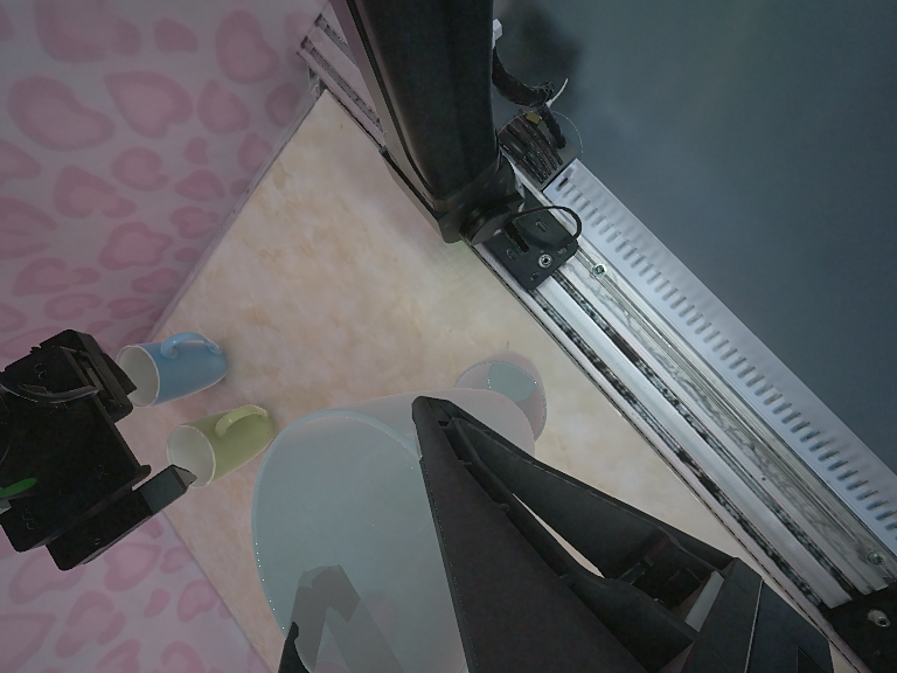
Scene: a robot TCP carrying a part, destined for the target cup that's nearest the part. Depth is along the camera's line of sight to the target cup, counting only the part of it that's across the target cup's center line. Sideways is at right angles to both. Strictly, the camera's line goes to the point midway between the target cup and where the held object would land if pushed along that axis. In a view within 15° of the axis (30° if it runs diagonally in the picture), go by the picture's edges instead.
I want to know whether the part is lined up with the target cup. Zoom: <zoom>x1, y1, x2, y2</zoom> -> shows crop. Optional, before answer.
<zoom>260, 223, 710, 673</zoom>
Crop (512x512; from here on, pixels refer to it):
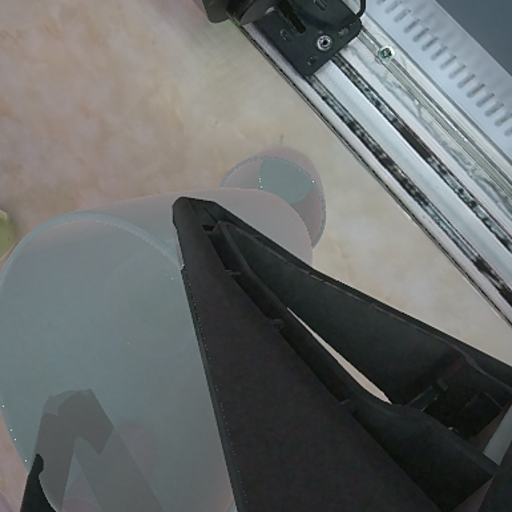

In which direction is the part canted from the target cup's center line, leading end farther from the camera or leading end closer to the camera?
Farther
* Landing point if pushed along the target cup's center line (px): (277, 199)
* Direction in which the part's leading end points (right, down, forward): [0.43, 0.00, 0.90]

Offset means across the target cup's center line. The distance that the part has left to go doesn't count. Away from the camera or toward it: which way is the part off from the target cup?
toward

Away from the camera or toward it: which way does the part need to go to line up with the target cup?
away
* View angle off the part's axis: 26 degrees
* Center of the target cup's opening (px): (268, 211)
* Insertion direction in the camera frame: [0.30, -0.11, 0.95]
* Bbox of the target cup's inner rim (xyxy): [217, 160, 322, 262]

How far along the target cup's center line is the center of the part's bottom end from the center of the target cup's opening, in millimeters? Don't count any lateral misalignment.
Unclear from this far: probably 69 to 98 mm. A closer look would settle it.
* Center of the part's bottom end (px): (255, 245)
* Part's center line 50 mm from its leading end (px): (212, 282)
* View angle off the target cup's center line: 21 degrees
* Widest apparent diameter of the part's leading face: 120 px
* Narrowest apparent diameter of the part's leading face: 103 px
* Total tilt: 10 degrees
